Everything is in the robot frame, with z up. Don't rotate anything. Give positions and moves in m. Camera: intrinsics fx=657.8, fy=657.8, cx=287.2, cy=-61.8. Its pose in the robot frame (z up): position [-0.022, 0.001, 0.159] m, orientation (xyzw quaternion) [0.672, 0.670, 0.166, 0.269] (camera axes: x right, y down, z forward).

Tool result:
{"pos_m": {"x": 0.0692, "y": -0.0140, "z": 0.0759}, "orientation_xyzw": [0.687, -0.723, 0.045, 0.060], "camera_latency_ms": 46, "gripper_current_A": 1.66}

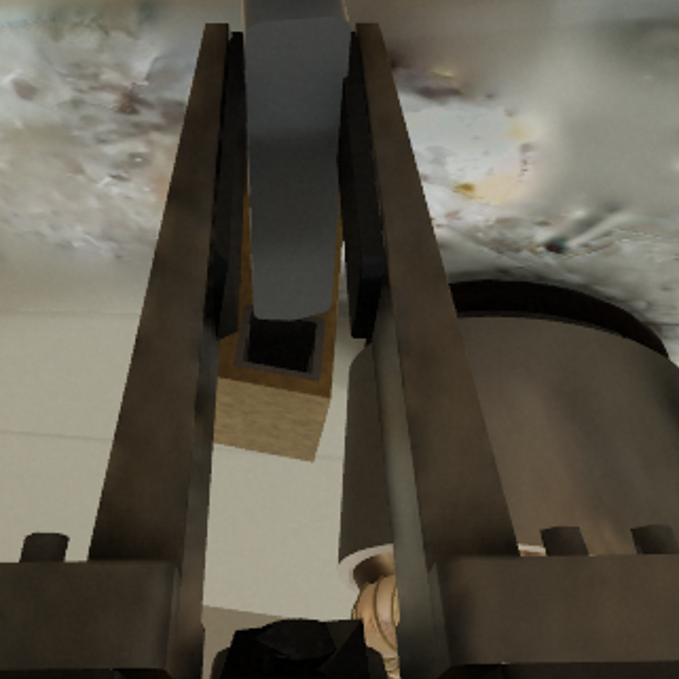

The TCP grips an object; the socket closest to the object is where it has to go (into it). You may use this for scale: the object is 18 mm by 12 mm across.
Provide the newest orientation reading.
[0.687, -0.723, 0.045, 0.060]
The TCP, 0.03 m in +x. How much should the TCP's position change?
{"x": 0.0300, "y": 0.0000, "z": 0.0000}
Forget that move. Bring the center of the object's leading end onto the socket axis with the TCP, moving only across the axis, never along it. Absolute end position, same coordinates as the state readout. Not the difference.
{"x": 0.0691, "y": -0.0147, "z": 0.0730}
